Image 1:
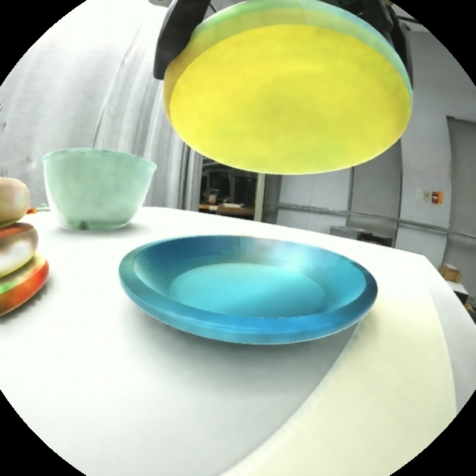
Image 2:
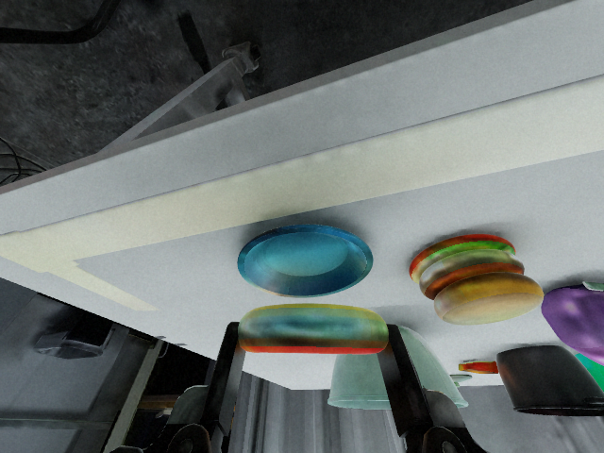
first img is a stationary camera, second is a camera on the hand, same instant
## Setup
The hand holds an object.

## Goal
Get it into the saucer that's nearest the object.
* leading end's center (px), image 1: (299, 138)
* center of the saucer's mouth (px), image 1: (255, 256)
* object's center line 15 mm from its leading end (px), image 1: (292, 100)
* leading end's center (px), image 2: (312, 311)
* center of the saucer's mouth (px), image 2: (304, 269)
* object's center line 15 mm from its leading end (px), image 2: (312, 342)
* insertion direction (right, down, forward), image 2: [0.01, -0.73, 0.68]
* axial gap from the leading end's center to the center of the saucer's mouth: 40.0 mm
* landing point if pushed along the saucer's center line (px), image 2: (310, 251)
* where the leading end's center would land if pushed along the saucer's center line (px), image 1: (285, 278)
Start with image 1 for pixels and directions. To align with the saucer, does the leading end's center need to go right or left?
left
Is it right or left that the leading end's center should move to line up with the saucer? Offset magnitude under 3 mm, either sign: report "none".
left
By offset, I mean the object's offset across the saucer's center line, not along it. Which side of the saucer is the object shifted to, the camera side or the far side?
The camera side, 20.1 mm.
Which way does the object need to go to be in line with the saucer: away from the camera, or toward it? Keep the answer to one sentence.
It needs to go away from the camera.
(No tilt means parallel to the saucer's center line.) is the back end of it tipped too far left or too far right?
left
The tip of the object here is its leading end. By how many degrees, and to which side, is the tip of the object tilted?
8° to the right
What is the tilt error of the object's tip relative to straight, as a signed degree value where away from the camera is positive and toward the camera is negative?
-11°
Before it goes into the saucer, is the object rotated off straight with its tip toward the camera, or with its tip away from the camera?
It's rotated with its tip toward the camera.
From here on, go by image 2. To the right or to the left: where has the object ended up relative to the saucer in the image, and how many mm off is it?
To the right, 4.3 mm
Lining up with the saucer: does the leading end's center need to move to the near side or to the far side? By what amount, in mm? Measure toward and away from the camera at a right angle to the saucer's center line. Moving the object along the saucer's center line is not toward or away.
far side, 22.4 mm
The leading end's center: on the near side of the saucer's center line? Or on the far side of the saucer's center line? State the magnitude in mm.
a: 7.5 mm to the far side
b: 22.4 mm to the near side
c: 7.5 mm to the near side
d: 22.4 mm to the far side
b
